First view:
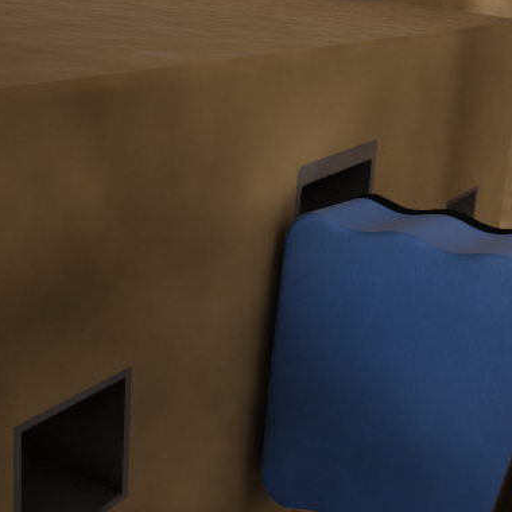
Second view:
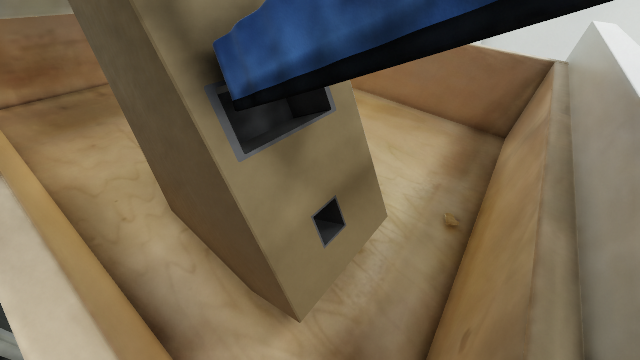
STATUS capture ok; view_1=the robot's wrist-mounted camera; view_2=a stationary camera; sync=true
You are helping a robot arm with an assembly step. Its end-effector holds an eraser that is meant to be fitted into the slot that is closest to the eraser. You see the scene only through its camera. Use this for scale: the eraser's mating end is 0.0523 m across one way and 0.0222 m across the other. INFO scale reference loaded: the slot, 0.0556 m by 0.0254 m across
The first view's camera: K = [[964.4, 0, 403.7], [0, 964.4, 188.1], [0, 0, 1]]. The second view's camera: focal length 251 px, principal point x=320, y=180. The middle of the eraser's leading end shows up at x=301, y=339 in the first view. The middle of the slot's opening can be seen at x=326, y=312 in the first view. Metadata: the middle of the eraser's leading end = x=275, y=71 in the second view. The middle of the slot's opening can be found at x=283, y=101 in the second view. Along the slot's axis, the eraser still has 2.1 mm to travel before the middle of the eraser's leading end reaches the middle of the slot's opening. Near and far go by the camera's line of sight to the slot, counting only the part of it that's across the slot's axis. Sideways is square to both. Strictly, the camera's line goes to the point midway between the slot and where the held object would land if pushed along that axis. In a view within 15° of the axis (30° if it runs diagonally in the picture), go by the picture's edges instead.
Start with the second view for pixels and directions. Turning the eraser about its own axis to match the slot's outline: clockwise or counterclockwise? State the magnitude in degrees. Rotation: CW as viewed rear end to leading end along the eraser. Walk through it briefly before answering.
Across its leading end, its midline runs from x=266, y=41 to x=283, y=98
Matched to the slot, that would run from x=264, y=42 to x=285, y=98
So it's rolled about 5° clockwise
Answer: 5 degrees counterclockwise
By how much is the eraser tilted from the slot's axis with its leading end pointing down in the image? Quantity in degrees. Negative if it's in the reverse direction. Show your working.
Leading end at x=275, y=71
50 mm back along its center line: x=384, y=23
If it were straight, that would be at x=382, y=19
The difference has a component of 3.7 px down in the image
At about 4.17 px/mm, that's 3.7 / 4.17 = 0.9 mm
Its rear end leans asin(0.9 / 50) = 1° that way, so its leading end points up in the image
Answer: -1
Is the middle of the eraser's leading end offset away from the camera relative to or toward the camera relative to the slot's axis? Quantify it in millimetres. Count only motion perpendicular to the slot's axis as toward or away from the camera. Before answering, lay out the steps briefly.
The second view: leading end at x=275, y=71, slot at x=283, y=101
The first view: leading end at x=301, y=339, slot at x=326, y=312
Let g be the gap along the axis, d the offset away from the second view's camera, and s the offset downward in the second view
s ≈ -12.1 mm
In the second view it looks 0.4 mm out along the axis: 0.63 g + 0.77 d + 0.06 s = 0.4
In the first view it looks -2.8 mm out along the axis: 0.9 g - 0.2 d + 0.39 s = -2.8
Solving: g = 2.1 mm, d = -0.2 mm
Answer: 0.2 mm toward
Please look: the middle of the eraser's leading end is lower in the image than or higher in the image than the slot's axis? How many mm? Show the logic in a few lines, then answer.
Leading end at x=275, y=71, slot at x=283, y=101
Gap along the axis ≈ 2.1 mm
Pushed straight in, it lands at x=272, y=72
Its miss has a component of 30.6 px up in the image
Scale that way ≈ 2.54 px/mm
Offset = 30.6 / 2.54 = 12.0 mm
Answer: 12.0 mm higher
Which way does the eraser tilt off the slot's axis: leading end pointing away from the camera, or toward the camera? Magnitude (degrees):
1 degree toward
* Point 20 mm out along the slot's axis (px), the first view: x=422, y=341
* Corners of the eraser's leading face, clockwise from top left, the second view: x=210, y=46, x=307, y=38, x=320, y=88, x=234, y=112
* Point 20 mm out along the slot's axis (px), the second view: x=315, y=90
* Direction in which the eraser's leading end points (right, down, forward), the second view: [-0.72, -0.04, 0.70]
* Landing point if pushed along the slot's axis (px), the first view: x=291, y=336
